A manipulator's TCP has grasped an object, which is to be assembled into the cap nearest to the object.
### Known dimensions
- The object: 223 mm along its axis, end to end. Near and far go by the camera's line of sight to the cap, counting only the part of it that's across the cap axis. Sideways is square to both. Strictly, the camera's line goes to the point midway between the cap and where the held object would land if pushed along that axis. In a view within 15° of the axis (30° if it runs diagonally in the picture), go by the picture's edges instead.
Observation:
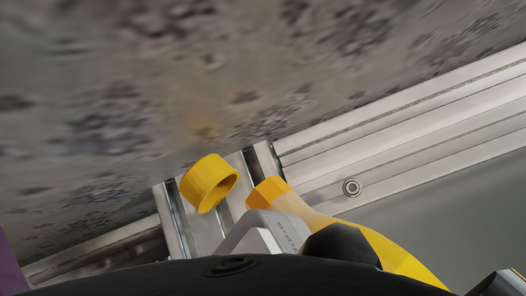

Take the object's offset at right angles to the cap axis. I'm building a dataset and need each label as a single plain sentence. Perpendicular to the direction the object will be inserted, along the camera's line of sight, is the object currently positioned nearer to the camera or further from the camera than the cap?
It is positioned further from the camera.
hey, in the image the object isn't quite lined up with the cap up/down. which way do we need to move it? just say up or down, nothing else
down
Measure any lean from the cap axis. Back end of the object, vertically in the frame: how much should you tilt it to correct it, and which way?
5°, up
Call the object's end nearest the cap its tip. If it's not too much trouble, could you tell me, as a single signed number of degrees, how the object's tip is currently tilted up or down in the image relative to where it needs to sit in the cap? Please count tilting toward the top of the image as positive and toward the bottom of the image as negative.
+5°
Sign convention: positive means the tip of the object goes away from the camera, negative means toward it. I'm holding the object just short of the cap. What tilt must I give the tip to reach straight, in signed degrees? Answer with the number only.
-9
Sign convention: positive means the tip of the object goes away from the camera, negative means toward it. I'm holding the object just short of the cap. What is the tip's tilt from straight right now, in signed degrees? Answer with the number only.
9
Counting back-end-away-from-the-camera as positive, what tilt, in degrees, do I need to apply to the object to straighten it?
9 degrees
